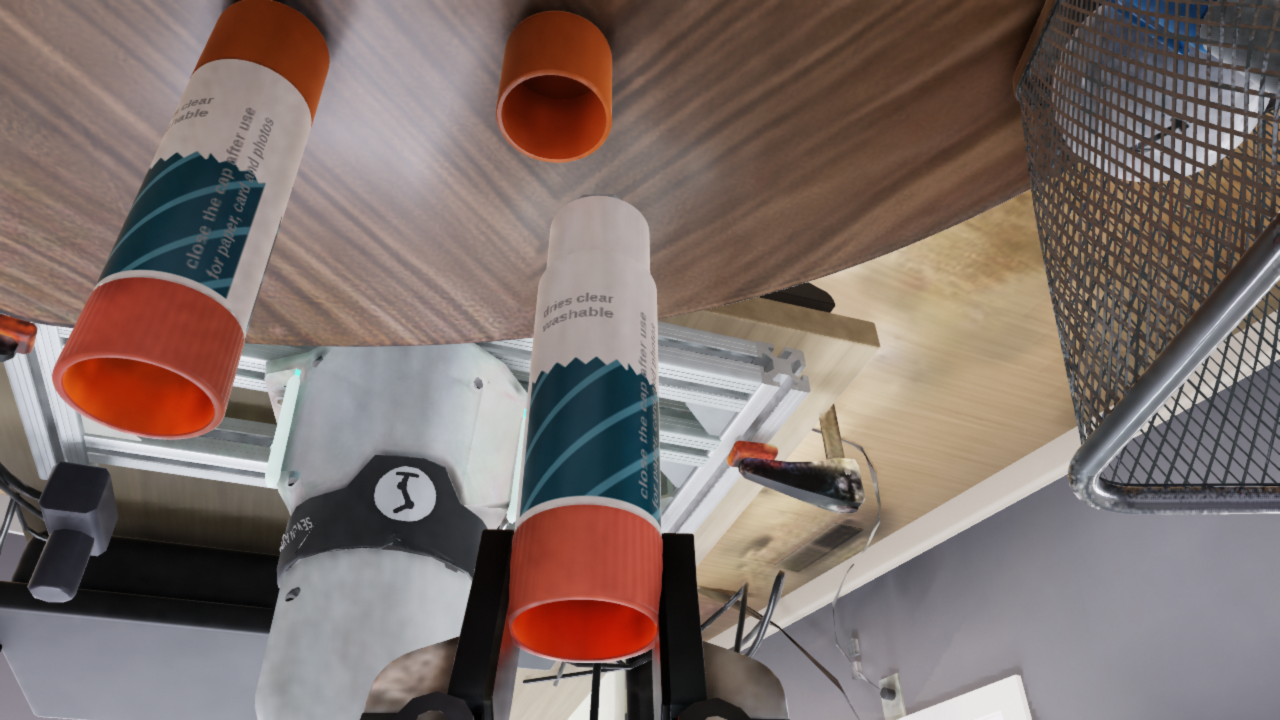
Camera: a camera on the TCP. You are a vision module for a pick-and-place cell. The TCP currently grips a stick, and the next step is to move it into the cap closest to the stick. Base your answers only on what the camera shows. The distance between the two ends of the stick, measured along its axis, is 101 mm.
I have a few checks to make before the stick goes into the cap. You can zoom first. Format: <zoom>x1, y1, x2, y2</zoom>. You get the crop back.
<zoom>310, 30, 980, 700</zoom>
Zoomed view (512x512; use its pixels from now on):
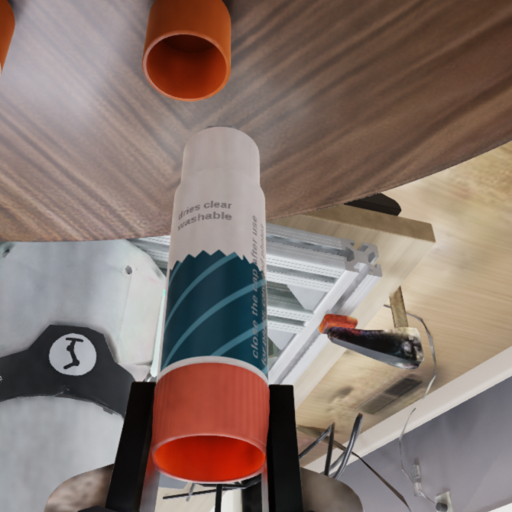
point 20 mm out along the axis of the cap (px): (183, 114)
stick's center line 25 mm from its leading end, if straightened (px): (220, 209)

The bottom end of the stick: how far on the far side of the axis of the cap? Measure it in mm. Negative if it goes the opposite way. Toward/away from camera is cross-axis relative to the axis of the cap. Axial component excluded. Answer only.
20

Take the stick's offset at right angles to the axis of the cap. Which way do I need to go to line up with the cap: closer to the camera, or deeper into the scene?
Closer to the camera.

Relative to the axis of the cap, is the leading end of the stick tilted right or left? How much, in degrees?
1 degree right
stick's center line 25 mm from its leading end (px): (219, 205)
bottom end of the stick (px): (221, 147)

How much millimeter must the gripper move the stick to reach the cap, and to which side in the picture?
12 mm to the left

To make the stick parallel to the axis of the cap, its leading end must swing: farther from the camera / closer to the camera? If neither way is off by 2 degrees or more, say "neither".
closer
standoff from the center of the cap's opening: 12 mm
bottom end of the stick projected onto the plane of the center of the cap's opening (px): (222, 119)
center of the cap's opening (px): (186, 67)
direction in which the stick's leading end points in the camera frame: [0.00, -0.77, 0.64]
